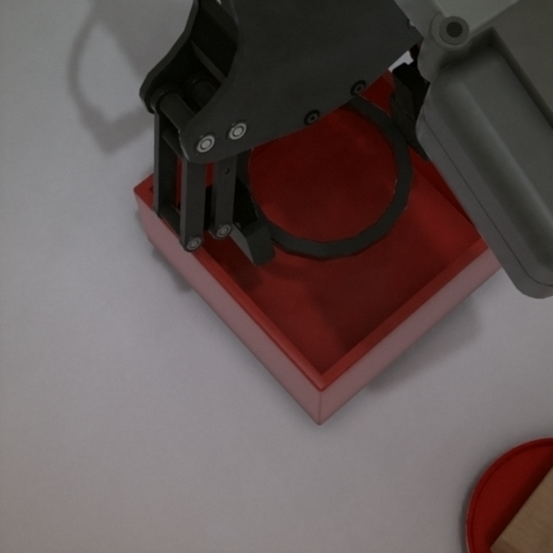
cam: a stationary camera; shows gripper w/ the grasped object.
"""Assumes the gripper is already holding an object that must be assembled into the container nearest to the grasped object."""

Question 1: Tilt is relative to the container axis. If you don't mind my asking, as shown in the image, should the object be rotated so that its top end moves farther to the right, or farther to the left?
Its top end should move 3° farther to the left.
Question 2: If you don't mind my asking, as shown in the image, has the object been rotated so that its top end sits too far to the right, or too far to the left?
Its top end sits 3° too far to the right.
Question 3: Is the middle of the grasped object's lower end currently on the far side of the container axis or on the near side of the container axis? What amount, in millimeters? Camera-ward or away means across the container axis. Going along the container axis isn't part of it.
3 mm to the far side
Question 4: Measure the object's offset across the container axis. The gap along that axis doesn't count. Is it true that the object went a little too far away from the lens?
Yes
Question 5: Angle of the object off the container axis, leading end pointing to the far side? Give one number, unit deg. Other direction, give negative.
+3
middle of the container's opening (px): [331, 198]
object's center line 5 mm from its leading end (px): [323, 170]
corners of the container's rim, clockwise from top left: [147, 188], [340, 34], [517, 207], [321, 376]
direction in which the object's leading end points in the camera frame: [-0.03, 0.28, 0.96]
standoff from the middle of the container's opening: 11 mm
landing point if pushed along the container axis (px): [321, 188]
